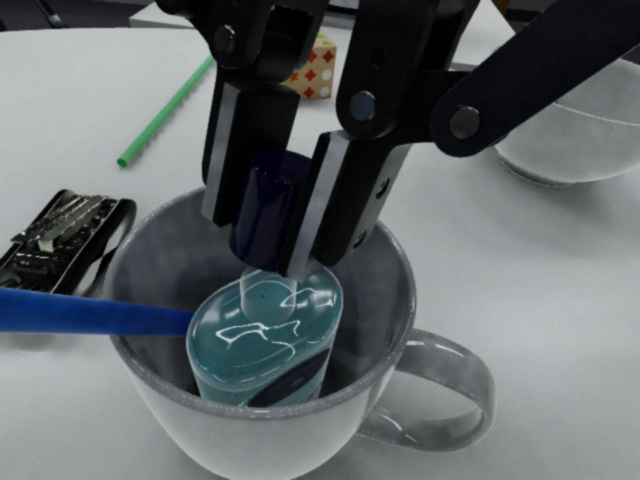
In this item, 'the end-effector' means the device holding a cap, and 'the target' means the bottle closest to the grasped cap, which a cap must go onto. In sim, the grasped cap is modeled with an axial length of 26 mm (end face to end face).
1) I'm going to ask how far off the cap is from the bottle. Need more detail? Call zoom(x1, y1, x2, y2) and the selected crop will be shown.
zoom(150, 110, 410, 370)
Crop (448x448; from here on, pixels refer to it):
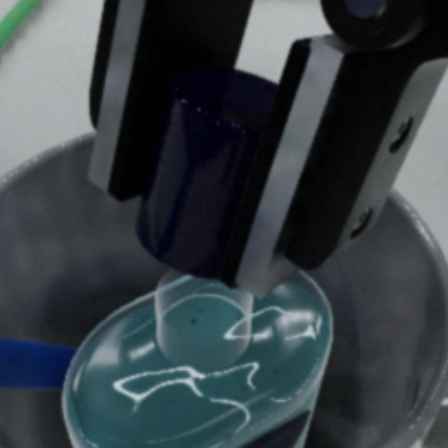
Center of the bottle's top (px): (202, 330)
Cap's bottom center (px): (201, 238)
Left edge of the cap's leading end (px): (134, 224)
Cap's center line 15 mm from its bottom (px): (225, 162)
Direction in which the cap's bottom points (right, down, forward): [-0.32, 0.81, 0.50]
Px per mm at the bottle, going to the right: 6.1
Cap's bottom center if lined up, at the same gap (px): (202, 294)
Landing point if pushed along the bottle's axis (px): (202, 274)
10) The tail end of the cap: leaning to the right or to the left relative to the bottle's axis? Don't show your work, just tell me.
Right
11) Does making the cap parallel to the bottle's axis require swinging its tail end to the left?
Yes
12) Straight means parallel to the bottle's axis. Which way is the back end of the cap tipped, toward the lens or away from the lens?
Away from the lens
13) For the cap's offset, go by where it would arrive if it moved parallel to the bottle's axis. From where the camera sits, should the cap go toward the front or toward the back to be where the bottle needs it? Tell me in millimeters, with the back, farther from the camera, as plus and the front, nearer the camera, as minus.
-12.0 mm
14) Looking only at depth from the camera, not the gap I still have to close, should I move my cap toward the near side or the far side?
Toward the near side.
